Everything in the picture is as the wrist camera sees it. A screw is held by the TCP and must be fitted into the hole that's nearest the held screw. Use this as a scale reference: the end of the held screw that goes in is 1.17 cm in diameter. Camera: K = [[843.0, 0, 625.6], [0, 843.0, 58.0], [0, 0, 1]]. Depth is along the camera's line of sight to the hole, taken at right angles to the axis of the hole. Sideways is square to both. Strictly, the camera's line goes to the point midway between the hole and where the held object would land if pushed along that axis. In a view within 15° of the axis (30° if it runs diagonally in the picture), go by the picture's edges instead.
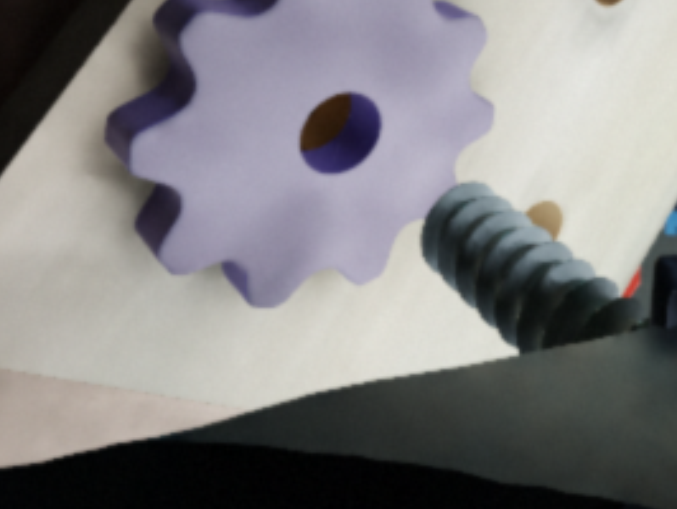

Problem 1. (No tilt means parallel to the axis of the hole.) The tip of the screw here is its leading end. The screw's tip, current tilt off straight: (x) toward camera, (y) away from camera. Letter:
y
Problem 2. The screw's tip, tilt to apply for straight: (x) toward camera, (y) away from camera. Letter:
x
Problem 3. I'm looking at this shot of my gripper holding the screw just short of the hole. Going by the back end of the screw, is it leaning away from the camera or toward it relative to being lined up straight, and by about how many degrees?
Toward the camera, 4°
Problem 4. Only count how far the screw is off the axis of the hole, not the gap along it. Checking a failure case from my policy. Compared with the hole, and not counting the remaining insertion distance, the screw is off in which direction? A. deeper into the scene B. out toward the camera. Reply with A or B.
A
